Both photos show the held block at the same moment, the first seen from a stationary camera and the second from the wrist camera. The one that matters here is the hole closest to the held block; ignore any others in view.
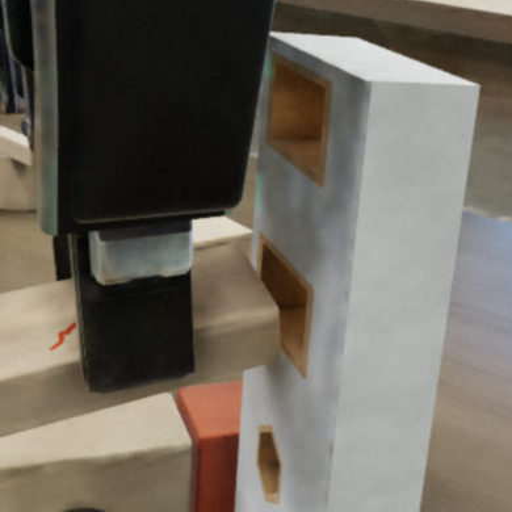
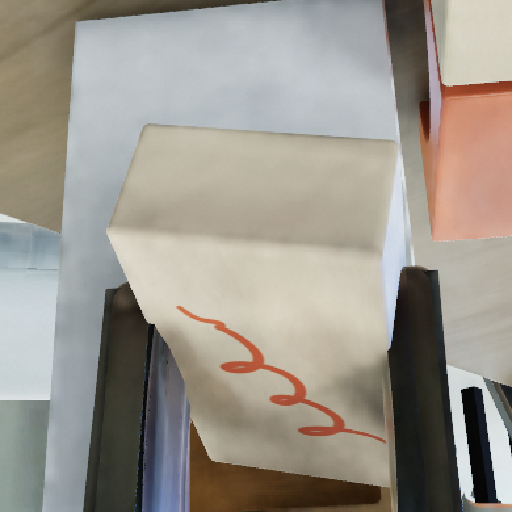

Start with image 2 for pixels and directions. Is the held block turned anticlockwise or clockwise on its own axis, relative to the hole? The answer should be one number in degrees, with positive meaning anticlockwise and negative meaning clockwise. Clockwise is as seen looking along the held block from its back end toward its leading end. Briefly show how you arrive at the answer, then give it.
Across its leading end, its midline runs from (220, 413) to (409, 440)
Matched to the hole, that would run from (217, 433) to (409, 420)
So it's rolled about 12° clockwise
So: -12
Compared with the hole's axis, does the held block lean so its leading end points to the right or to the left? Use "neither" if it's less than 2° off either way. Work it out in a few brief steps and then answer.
Leading end at (312, 426)
50 mm back along its center line: (266, 238)
If it were straight, that would be at (274, 312)
The difference has a component of 8.6 px to the left
At about 9.19 px/mm, that's 8.6 / 9.19 = 0.9 mm
Its back end leans asin(0.9 / 50) = 1° that way, so its leading end points to the right
So: neither
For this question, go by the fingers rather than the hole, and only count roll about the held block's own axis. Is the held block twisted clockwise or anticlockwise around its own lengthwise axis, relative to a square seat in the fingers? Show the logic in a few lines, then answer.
Across its leading end, its midline runs from (220, 413) to (409, 440)
Square in the fingers, that would run from (217, 431) to (409, 422)
So it's rolled about 11° clockwise
So: clockwise
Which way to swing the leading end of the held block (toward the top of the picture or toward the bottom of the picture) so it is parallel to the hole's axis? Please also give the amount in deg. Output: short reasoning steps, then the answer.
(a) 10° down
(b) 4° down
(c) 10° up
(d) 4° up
Leading end at (312, 426)
50 mm back along its center line: (266, 238)
If it were straight, that would be at (274, 312)
The difference has a component of 77.0 px toward the top of the picture
At about 8.67 px/mm, that's 77.0 / 8.67 = 8.9 mm
Its back end leans asin(8.9 / 50) = 10° that way, so its leading end points toward the bottom of the picture
So: c
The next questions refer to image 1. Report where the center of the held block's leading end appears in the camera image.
(259, 299)
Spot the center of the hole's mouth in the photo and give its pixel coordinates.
(281, 301)
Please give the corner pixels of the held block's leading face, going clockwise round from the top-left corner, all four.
(239, 240), (280, 308), (281, 361), (242, 291)
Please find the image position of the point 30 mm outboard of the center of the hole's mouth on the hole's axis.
(146, 311)
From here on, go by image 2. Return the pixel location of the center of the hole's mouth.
(272, 447)
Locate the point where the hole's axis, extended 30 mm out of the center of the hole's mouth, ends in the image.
(244, 394)
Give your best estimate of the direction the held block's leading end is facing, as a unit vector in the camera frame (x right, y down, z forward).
[0.15, 0.63, 0.76]
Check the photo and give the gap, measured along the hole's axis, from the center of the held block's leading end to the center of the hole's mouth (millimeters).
2.9
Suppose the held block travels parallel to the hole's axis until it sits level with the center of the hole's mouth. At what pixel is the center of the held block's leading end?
(314, 431)
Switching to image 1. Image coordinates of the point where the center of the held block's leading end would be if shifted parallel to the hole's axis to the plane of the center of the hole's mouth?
(271, 298)
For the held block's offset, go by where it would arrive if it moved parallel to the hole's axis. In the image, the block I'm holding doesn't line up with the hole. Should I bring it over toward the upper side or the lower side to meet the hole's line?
lower
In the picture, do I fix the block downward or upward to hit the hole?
Fix it downward in the picture.
